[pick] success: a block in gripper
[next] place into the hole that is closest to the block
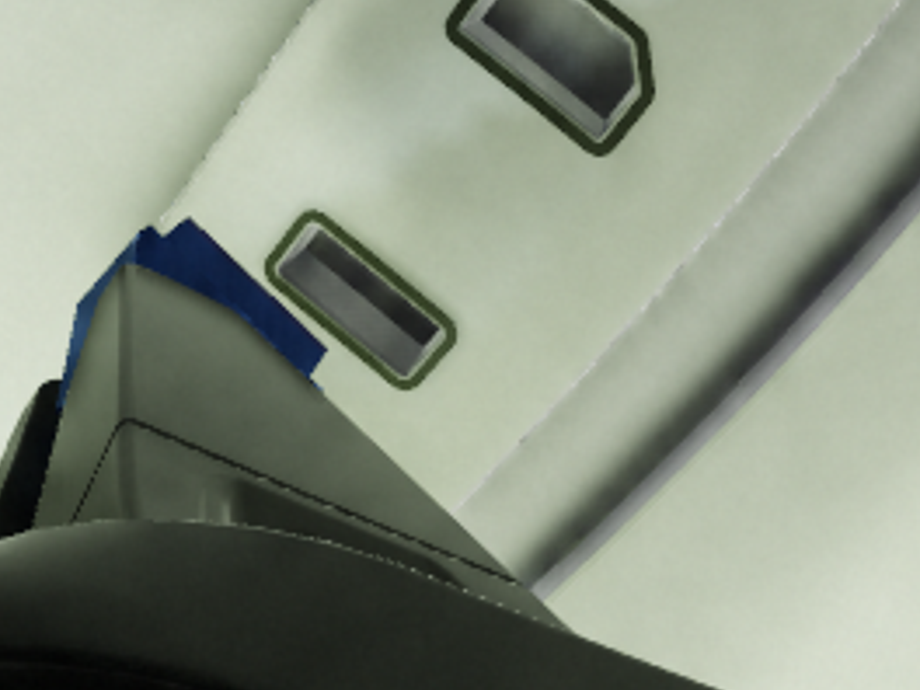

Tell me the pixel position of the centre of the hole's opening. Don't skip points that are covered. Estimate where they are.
(359, 301)
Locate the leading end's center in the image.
(236, 305)
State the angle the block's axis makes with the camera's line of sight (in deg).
27
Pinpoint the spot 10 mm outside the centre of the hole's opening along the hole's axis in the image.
(335, 327)
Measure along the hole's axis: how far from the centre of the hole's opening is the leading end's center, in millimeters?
29 mm
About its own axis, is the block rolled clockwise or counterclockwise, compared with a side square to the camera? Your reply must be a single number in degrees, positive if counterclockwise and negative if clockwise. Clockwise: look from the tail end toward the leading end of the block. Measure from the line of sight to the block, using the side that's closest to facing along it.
-1
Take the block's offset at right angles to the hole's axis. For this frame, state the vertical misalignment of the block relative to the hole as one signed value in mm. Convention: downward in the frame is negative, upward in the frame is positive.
+8 mm
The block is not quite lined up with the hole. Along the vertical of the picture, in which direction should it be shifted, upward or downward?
Downward
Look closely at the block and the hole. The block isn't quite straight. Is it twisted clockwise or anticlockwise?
clockwise
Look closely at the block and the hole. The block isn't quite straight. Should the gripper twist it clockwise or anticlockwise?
anticlockwise
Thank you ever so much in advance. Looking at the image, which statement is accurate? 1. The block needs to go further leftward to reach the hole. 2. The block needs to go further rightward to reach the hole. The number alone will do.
2
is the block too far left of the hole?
yes
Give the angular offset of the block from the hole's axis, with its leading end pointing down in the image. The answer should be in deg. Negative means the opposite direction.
-3
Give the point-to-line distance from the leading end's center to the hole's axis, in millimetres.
9
